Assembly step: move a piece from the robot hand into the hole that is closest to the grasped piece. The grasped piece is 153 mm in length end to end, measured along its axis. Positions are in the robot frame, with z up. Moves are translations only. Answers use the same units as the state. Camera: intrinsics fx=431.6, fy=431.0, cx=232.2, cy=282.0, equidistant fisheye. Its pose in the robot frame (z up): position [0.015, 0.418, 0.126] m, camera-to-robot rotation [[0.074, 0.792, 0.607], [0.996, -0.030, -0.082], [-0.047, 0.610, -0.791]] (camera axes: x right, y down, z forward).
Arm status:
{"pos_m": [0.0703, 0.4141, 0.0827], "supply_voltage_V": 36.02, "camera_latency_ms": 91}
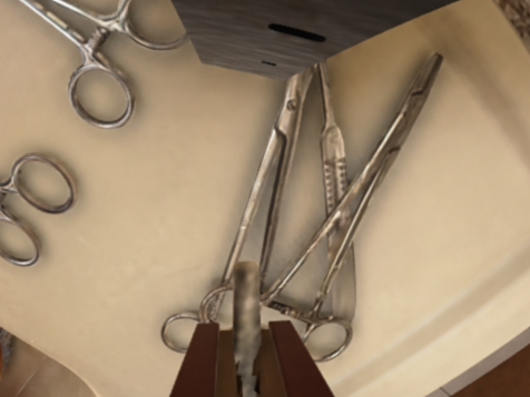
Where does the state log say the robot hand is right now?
[0.0703, 0.4141, 0.0827]
